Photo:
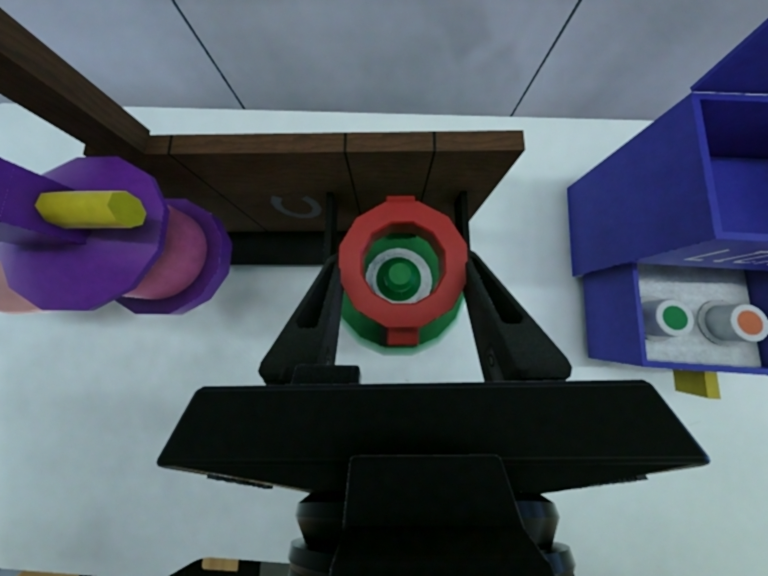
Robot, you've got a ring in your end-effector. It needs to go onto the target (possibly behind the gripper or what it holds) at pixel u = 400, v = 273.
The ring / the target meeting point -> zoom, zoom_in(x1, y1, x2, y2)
zoom_in(300, 160, 500, 360)
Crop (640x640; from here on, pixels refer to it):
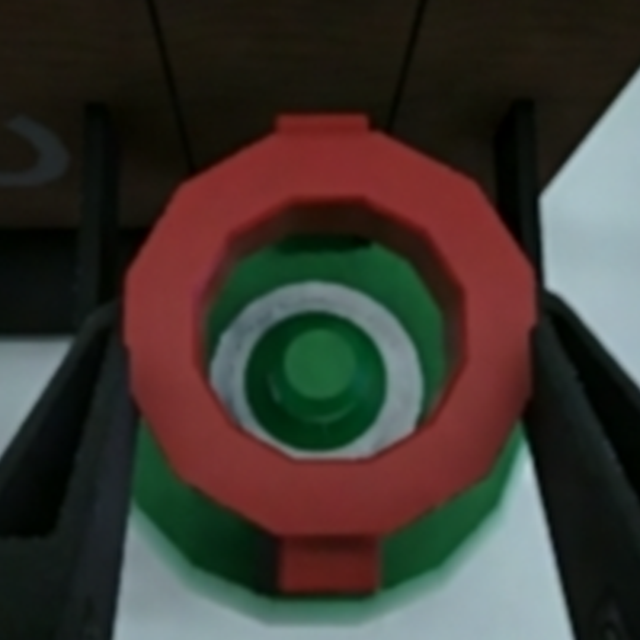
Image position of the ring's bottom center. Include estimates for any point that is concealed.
(324, 346)
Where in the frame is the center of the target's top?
(320, 363)
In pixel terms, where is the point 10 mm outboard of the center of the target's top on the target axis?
(323, 351)
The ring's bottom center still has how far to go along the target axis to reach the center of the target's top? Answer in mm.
Can't tell exactly when looking along the axis: roughly 19 to 35 mm. A look from the side would help.
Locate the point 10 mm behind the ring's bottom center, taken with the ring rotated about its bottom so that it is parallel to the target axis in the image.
(327, 331)
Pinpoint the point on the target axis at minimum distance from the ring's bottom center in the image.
(327, 334)
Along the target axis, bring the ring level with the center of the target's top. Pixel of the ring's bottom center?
(317, 373)
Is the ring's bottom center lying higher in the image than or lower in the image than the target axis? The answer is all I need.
lower
